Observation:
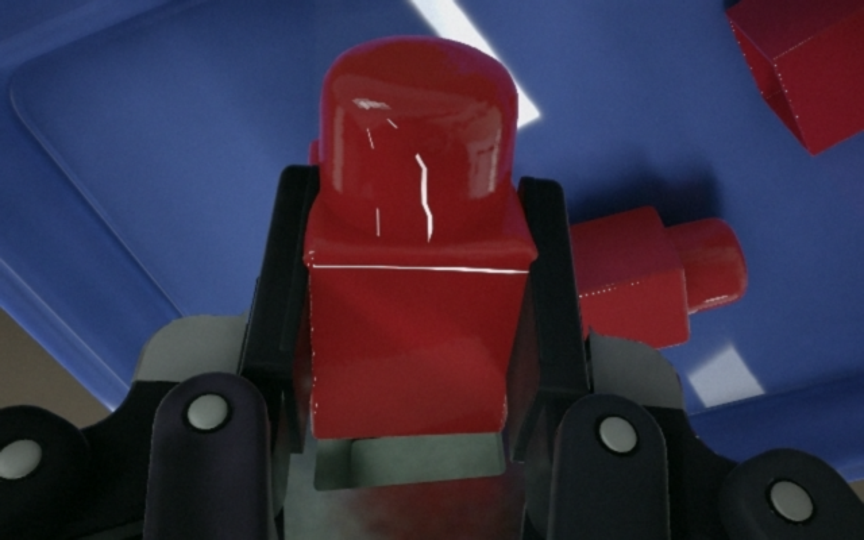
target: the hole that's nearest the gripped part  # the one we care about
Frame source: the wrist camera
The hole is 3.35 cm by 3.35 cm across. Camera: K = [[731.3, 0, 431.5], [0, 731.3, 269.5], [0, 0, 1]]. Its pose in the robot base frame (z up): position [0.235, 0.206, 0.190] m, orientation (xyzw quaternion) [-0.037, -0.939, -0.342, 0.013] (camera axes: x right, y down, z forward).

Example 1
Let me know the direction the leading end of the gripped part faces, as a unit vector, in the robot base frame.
[0.13, 0.99, 0.02]
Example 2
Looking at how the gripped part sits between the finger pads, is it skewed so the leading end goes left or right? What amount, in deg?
Right, 1°
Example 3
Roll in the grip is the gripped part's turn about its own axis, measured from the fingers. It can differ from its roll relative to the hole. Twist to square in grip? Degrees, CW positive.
+6°
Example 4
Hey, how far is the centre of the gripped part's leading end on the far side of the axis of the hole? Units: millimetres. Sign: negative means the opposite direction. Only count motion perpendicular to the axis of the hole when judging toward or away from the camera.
-0.3
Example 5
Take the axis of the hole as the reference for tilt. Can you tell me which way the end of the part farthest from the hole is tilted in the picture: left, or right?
Right
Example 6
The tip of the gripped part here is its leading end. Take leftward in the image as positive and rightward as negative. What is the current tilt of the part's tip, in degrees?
10°
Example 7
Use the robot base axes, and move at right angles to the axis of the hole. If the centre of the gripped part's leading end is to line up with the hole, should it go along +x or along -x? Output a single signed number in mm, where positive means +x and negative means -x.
+0.5
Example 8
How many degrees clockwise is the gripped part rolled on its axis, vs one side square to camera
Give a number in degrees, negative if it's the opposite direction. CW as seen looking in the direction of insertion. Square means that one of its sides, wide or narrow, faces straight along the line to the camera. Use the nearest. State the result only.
-7
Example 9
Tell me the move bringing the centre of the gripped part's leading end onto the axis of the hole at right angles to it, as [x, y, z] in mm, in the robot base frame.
[0.5, 0.0, -0.2]
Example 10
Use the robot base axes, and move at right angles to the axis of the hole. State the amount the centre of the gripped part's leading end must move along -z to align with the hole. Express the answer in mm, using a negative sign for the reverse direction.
+0.2
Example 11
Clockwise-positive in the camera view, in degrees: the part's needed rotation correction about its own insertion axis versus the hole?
4°
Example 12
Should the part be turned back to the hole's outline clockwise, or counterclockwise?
clockwise
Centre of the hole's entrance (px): [408, 406]
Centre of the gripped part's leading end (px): [402, 366]
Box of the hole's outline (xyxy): [312, 334, 506, 491]
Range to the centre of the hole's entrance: 14.0 cm
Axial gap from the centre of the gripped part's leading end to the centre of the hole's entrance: 11.4 mm
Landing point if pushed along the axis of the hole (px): [410, 407]
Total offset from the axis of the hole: 0.5 mm
